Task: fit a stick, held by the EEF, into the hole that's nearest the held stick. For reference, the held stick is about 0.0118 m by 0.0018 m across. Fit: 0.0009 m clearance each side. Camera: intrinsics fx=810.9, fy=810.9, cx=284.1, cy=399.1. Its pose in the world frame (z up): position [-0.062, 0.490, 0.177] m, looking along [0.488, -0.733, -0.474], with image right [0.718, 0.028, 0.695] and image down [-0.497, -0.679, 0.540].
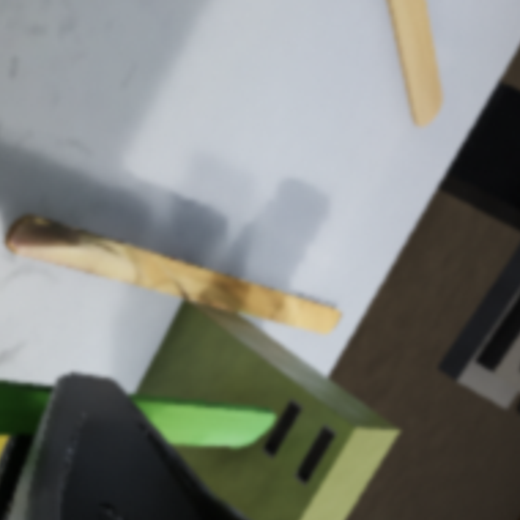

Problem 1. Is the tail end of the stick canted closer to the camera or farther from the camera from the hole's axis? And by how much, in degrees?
closer, 1°
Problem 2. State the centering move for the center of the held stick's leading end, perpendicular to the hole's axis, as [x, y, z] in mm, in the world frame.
[0.3, 0.3, 0.6]
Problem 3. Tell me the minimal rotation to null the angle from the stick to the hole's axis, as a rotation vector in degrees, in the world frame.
[0, 0, 1]
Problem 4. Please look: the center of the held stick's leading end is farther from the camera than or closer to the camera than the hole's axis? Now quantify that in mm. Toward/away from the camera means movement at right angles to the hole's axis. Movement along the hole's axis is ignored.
farther, 0.7 mm
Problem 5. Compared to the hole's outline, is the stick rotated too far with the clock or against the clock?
with
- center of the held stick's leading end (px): [263, 428]
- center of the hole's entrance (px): [282, 428]
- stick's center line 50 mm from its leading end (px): [116, 416]
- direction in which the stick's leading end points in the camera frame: [0.51, 0.07, 0.86]
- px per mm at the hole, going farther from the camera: 3.5
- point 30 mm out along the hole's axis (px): [205, 425]
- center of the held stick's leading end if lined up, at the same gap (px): [266, 428]
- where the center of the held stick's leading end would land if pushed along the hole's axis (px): [279, 428]
